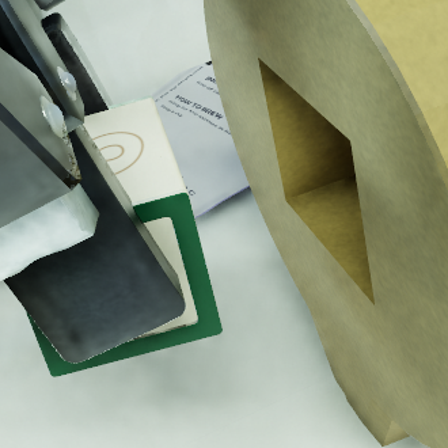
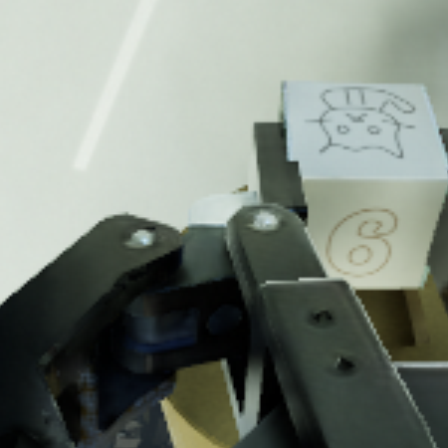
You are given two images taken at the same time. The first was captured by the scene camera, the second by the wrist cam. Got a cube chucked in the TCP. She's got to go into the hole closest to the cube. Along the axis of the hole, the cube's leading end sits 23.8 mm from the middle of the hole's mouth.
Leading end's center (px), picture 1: [186, 208]
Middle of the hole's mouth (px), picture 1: [313, 174]
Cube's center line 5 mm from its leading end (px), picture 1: [158, 215]
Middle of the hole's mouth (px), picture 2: [347, 295]
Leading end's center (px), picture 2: [344, 236]
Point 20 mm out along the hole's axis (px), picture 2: [346, 237]
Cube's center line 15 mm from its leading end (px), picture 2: [353, 184]
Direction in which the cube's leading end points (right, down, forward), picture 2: [0.00, 0.82, 0.58]
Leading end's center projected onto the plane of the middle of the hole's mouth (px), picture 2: [345, 307]
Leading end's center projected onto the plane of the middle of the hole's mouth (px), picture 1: [313, 161]
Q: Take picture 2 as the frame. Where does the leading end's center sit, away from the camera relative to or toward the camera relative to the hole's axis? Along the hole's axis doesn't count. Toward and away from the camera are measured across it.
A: Toward
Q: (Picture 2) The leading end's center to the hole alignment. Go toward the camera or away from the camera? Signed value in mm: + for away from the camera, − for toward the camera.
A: 3.6
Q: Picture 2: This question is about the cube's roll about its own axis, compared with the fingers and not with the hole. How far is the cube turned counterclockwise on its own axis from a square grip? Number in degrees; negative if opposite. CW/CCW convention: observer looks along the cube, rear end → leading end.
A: -1
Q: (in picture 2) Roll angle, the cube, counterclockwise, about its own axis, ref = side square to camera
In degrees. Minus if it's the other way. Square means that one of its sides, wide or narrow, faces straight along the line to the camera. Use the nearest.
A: 13
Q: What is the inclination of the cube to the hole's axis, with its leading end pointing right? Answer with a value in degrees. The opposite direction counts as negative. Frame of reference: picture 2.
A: -8
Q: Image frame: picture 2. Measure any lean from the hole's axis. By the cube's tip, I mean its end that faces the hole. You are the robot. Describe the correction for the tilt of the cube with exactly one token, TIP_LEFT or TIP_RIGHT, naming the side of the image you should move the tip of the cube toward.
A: TIP_RIGHT
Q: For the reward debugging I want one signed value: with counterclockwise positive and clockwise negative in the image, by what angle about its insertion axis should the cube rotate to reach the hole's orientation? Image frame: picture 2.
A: 2°
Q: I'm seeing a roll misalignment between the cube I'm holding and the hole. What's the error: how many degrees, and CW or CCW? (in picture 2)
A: 2° CW
